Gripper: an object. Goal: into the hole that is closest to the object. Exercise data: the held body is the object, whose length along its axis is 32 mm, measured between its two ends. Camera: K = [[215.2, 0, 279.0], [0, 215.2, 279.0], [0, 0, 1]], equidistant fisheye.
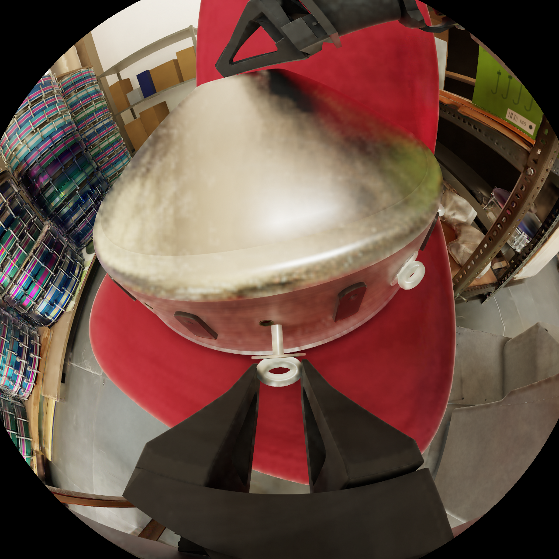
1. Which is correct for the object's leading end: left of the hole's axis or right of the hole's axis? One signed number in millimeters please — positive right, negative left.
5.1
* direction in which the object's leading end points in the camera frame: [-0.06, -0.94, 0.34]
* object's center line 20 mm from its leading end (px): (279, 364)
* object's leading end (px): (276, 325)
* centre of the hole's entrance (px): (266, 323)
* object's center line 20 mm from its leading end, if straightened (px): (279, 363)
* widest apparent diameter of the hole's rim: 12 px
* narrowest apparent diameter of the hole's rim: 5 px
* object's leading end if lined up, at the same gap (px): (266, 325)
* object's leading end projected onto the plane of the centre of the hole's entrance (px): (276, 323)
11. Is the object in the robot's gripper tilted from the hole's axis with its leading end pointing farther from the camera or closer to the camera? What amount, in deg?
14° closer
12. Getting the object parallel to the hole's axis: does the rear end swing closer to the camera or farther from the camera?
closer
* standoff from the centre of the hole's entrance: 1.1 mm
